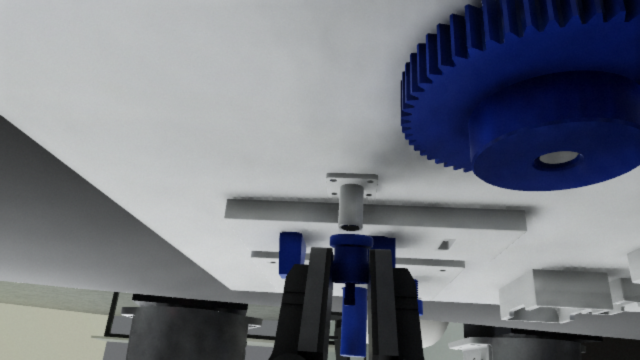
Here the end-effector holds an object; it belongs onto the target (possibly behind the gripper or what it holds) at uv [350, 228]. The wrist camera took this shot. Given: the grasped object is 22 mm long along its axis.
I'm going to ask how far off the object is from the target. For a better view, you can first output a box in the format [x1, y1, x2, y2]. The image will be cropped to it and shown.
[280, 210, 420, 350]
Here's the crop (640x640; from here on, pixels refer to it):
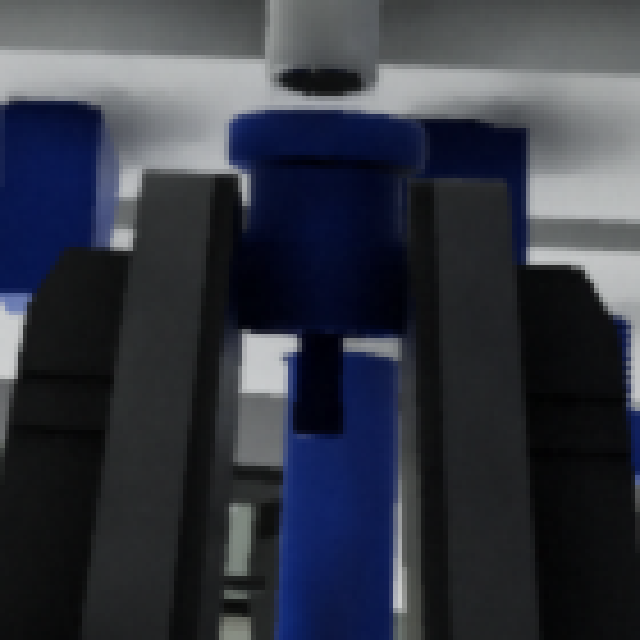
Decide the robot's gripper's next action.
Tilt the object's rear end 8.7° toward the viewer, pivoting on its leading end. Then slide it straight on.
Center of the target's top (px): (321, 83)
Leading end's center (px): (326, 122)
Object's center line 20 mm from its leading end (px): (318, 403)
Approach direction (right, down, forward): [0.06, -0.92, 0.39]
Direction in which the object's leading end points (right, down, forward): [0.04, -0.97, 0.25]
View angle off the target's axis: 72.9°
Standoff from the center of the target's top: 2.9 mm
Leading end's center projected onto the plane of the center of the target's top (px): (328, 83)
